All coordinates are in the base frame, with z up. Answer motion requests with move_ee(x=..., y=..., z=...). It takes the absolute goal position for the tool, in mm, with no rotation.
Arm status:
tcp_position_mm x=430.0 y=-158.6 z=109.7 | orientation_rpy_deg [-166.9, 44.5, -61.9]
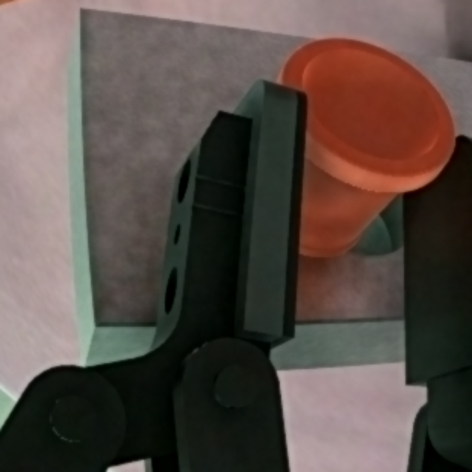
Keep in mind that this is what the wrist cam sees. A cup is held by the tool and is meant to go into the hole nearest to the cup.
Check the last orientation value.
[-166.9, 44.5, -61.9]
